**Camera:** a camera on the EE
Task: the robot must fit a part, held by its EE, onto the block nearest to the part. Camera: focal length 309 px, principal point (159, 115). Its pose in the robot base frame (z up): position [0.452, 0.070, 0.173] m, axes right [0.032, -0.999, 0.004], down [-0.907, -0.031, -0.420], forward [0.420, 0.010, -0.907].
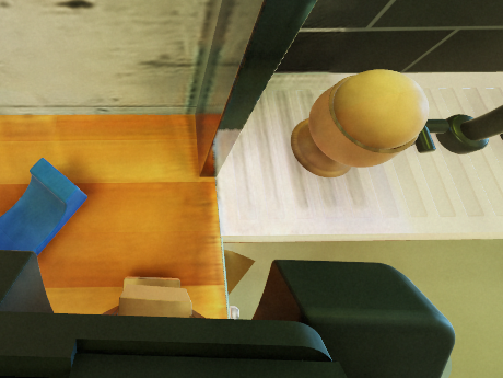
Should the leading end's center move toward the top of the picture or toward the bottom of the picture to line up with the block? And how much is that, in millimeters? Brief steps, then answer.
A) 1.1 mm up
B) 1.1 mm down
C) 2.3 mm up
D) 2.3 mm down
Leading end at (153, 320), block at (150, 311)
Gap along the axis ≈ 10.8 mm
Pushed straight on, it lands at (154, 316)
Its miss has a component of 5.4 px toward the bottom of the picture
Scale that way ≈ 2.3 px/mm
Offset = 5.4 / 2.3 = 2.3 mm
=> C
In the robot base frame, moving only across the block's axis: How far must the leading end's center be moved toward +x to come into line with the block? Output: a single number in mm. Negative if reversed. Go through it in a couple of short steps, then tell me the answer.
Move to the right ≈ -1.7 mm, along [0.03, -1.00, 0.00]
Move toward the bottom of the picture ≈ -2.3 mm, along [-1.00, -0.03, 0.00]
x: -1.7 × 0.03 + -2.3 × -1.0 = 2.2 mm
=> 2.2
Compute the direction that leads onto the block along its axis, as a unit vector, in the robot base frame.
[0.00, 0.00, -1.00]
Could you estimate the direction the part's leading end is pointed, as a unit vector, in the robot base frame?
[0.09, 0.00, -1.00]
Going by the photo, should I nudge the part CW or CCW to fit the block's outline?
Nudge it 2° CCW.
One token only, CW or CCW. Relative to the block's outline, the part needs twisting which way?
CCW
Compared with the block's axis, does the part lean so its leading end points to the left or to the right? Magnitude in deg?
Hard to tell from this view: somewhere between 12 degrees left and 17 degrees right. I'd look again from closer, or from another side.
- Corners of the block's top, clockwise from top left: (123, 277), (181, 279), (181, 347), (118, 345)
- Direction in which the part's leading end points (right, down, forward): [-0.01, 0.33, 0.94]
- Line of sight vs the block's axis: 8 degrees
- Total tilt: 5 degrees
